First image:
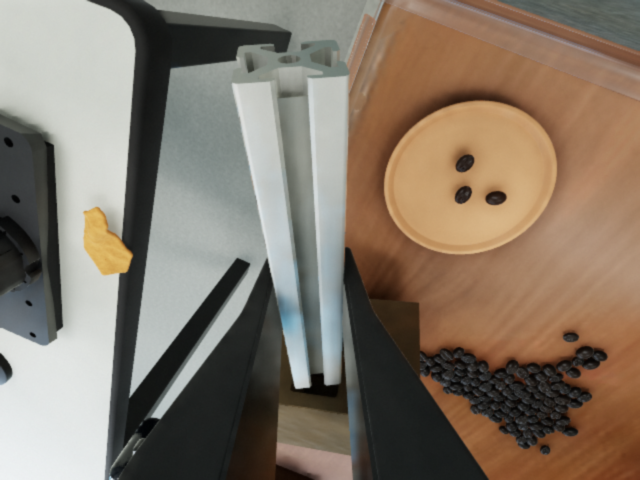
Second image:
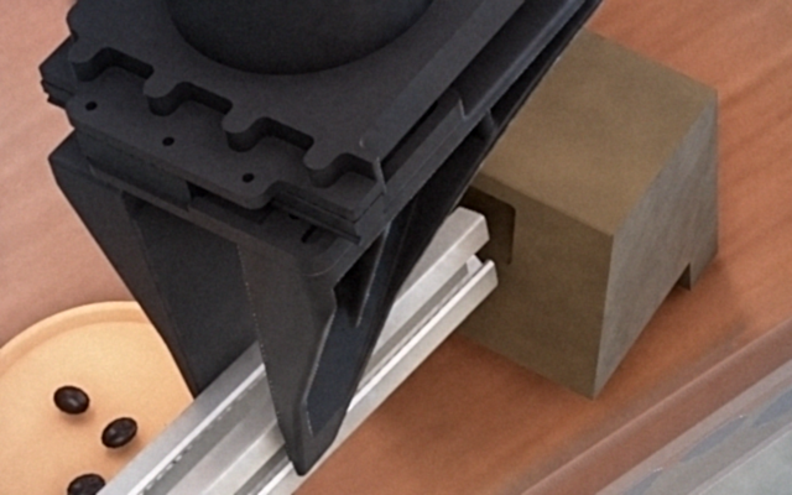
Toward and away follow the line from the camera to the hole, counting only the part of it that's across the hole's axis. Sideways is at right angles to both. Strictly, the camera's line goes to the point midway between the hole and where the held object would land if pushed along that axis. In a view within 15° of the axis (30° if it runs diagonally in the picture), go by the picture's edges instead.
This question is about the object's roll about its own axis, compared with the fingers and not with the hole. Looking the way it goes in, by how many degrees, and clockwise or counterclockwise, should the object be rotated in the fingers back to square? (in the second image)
It should be rotated 6° clockwise back to square.
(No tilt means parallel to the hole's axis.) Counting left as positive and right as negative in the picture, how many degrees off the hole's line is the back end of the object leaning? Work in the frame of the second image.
7°
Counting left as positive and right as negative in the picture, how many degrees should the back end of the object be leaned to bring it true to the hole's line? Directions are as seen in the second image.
-7°
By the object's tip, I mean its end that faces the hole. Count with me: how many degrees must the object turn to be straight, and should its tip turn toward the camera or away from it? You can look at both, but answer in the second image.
2 degrees, toward the camera.
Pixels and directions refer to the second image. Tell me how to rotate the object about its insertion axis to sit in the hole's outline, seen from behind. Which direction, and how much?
Clockwise, 17 degrees
